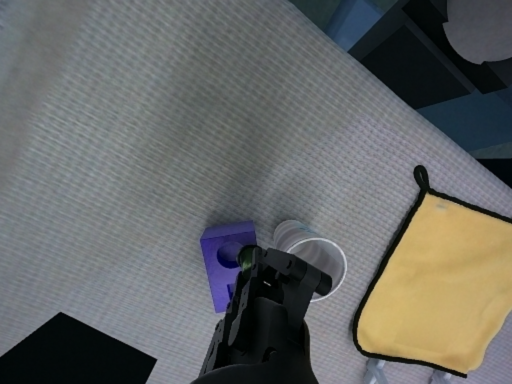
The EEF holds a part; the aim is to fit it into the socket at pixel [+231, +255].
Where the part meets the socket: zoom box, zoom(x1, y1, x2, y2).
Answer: zoom(180, 180, 290, 290)
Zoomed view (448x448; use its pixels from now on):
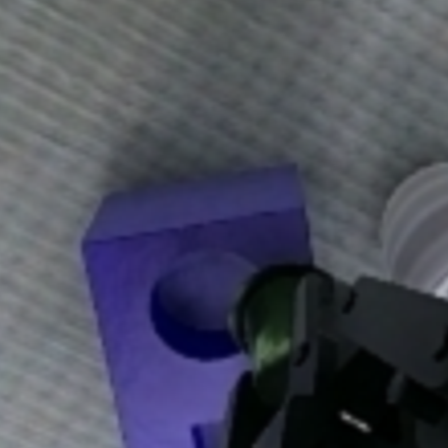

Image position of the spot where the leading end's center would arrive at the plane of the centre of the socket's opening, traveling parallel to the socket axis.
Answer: (286, 295)

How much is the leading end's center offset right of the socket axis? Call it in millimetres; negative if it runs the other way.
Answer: 23.2

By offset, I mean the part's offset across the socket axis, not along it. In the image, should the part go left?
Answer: Yes

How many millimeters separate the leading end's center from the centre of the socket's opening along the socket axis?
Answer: 10.3 mm

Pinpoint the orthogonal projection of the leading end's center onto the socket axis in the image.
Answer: (208, 324)

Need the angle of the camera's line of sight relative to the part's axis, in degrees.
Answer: 34.1°

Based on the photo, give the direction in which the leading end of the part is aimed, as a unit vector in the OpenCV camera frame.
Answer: [-0.14, -0.24, 0.96]

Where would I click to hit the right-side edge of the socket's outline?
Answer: (270, 304)

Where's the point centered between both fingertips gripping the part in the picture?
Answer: (301, 361)

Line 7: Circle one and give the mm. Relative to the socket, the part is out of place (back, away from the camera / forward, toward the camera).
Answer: Forward, toward the camera, 2.8 mm

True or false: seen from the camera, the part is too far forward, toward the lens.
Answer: True

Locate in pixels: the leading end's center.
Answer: (287, 312)

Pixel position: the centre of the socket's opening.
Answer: (210, 306)

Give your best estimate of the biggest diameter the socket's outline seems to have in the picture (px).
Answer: 122 px

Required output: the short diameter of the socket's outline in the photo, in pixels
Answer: 111 px

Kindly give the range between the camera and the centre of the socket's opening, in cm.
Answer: 23.8 cm
